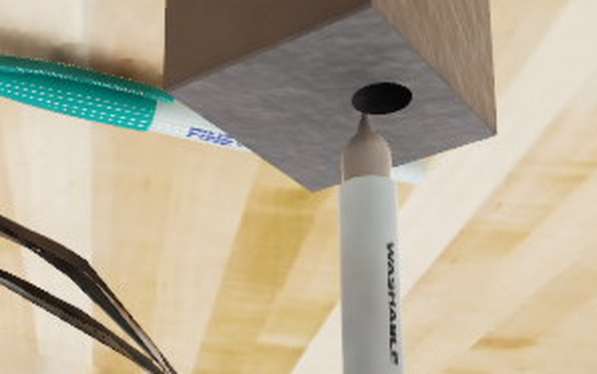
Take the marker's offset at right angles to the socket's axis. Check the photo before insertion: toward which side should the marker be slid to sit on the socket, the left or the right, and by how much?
The right, 3.2 mm
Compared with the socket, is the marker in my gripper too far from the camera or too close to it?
It's too close to the camera.
